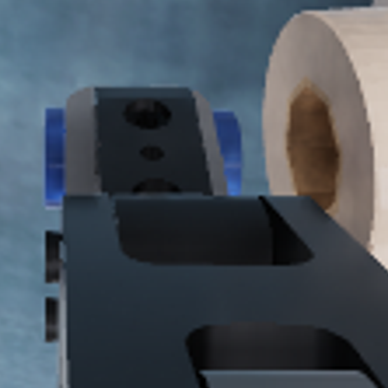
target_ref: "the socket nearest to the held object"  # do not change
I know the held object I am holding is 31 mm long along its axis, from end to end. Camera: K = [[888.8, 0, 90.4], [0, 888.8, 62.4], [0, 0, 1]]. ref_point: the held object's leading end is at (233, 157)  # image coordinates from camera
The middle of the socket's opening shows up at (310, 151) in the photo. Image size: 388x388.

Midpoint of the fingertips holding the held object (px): (133, 186)
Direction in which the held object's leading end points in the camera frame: [1.00, 0.00, 0.05]
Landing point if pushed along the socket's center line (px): (302, 152)

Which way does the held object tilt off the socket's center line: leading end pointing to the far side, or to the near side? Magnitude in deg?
Near side, 5°
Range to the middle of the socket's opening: 15.0 cm
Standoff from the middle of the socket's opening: 12.0 mm

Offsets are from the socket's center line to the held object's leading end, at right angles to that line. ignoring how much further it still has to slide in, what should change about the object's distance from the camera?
make it closer

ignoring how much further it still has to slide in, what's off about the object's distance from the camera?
it's too far

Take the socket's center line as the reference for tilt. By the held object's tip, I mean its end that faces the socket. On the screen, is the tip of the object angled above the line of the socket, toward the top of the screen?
No

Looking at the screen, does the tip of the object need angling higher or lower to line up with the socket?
Higher
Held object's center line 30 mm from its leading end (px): (51, 157)
